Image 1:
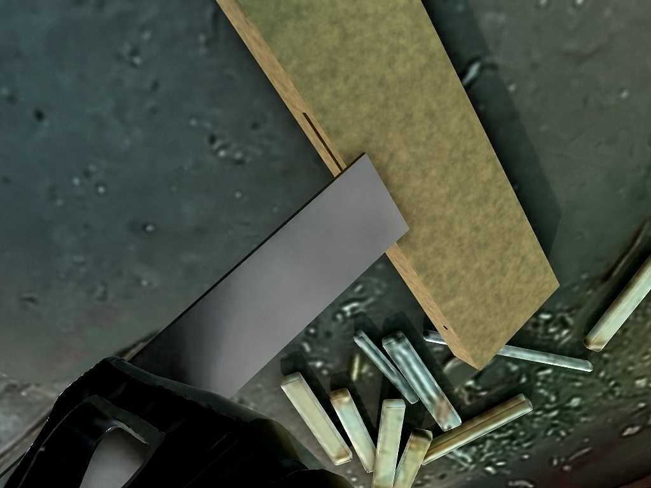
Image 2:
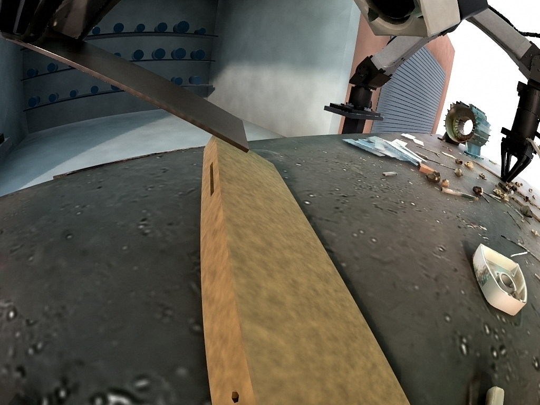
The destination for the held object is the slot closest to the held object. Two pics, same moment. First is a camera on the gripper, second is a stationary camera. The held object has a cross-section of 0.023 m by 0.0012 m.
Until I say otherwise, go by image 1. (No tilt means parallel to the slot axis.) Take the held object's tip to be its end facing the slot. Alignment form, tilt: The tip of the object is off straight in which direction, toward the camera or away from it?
The tip is off straight by 2° toward the camera.
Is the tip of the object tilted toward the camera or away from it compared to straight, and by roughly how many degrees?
Toward the camera, 2°
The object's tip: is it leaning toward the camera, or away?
toward
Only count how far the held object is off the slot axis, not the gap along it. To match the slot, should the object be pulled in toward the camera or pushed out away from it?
Pushed out
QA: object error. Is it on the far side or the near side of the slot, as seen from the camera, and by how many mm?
Near side, 14 mm
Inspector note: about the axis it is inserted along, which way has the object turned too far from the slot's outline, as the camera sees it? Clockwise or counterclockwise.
clockwise
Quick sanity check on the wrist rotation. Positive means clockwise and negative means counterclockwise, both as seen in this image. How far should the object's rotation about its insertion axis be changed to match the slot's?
-6°
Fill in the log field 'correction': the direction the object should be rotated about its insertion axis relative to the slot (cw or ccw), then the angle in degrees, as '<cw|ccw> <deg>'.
ccw 6
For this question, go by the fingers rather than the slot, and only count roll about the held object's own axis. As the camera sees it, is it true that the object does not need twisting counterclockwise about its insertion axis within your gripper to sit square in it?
No
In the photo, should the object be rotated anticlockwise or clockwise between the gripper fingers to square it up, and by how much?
It should be rotated 5° anticlockwise between the fingers.
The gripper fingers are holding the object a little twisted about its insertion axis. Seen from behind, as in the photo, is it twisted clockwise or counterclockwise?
Clockwise
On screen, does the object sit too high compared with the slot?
No
